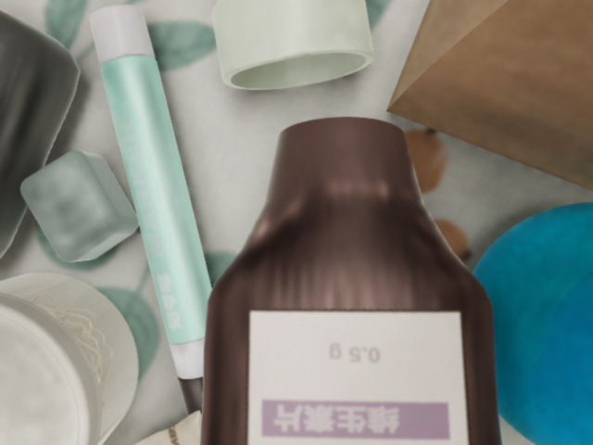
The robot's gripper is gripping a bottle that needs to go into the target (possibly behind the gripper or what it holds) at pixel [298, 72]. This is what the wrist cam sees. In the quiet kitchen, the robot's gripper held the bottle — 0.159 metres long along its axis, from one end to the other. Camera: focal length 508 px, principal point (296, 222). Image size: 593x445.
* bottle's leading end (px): (340, 140)
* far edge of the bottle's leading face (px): (339, 160)
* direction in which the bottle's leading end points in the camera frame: [0.02, -0.98, 0.19]
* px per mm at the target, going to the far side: 0.8
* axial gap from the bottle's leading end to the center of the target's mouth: 19.5 mm
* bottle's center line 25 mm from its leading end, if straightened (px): (354, 238)
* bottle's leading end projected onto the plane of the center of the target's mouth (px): (330, 62)
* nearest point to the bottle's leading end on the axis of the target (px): (308, 146)

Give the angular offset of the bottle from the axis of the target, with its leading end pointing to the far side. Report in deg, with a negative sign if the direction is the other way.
16

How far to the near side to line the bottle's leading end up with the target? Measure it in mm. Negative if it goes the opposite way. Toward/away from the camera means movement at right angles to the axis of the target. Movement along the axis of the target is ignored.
-5.1

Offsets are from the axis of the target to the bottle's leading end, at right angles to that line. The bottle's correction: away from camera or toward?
Away from the camera.

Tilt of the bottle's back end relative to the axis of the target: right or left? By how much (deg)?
8 degrees left

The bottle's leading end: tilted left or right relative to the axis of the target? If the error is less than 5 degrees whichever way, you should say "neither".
right
